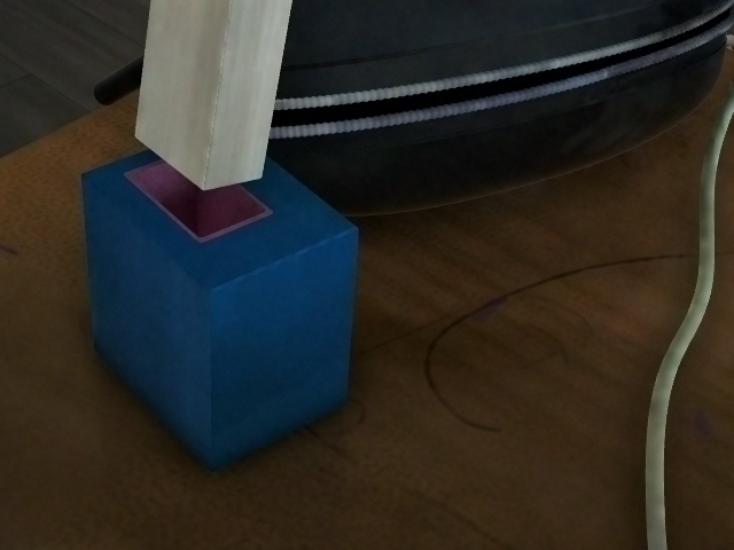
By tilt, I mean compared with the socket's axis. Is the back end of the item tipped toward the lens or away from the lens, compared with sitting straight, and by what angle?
Away from the lens, 7°
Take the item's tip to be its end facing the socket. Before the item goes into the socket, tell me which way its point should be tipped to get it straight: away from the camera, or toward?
Away
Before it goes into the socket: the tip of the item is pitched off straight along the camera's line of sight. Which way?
Toward the lens
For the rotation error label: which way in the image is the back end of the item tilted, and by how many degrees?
Right, 8°
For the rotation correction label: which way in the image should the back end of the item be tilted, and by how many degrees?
Left, 8°
